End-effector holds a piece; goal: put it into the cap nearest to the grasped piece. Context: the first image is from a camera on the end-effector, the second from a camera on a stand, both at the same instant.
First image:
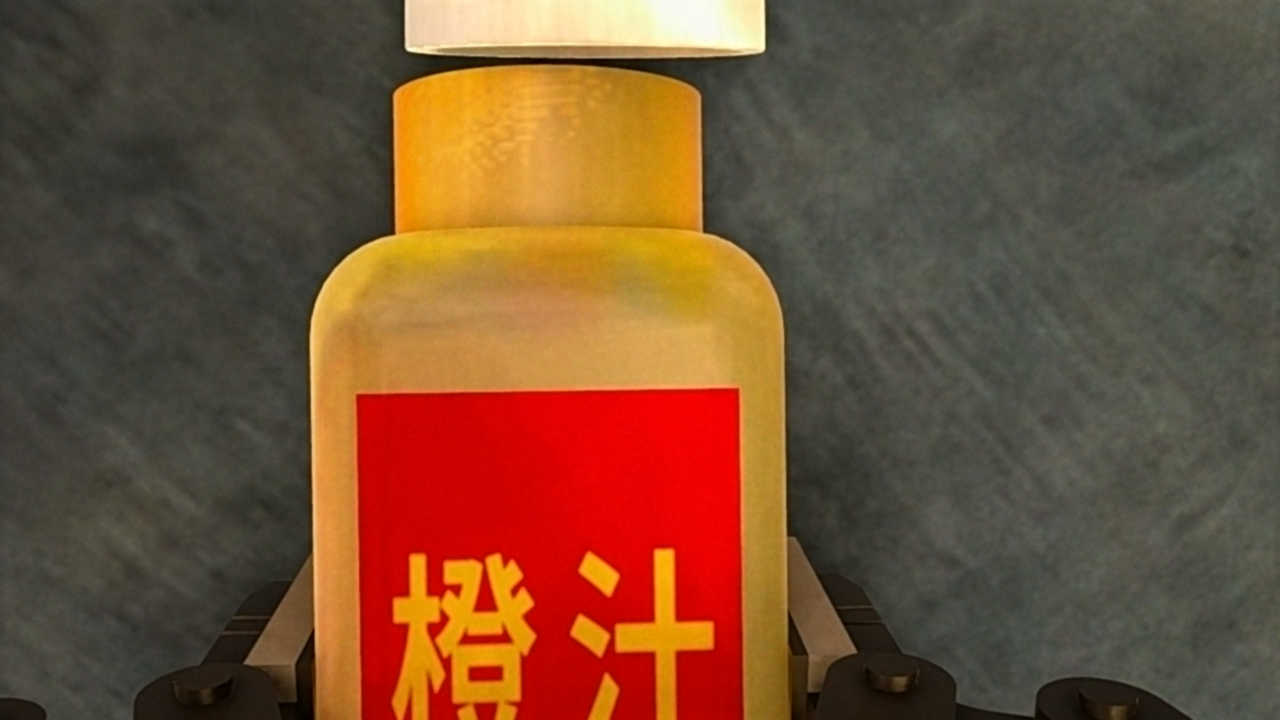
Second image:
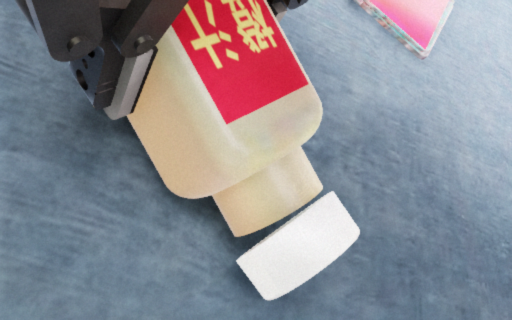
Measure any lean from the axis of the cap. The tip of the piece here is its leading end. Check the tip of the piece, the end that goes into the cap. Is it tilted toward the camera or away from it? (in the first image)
Away from it
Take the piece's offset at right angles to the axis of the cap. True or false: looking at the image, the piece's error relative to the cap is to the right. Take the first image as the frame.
False
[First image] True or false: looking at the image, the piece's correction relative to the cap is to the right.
True
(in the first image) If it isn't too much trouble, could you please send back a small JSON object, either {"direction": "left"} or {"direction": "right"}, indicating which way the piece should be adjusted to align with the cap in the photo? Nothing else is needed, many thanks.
{"direction": "right"}
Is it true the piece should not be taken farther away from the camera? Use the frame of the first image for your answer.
Yes
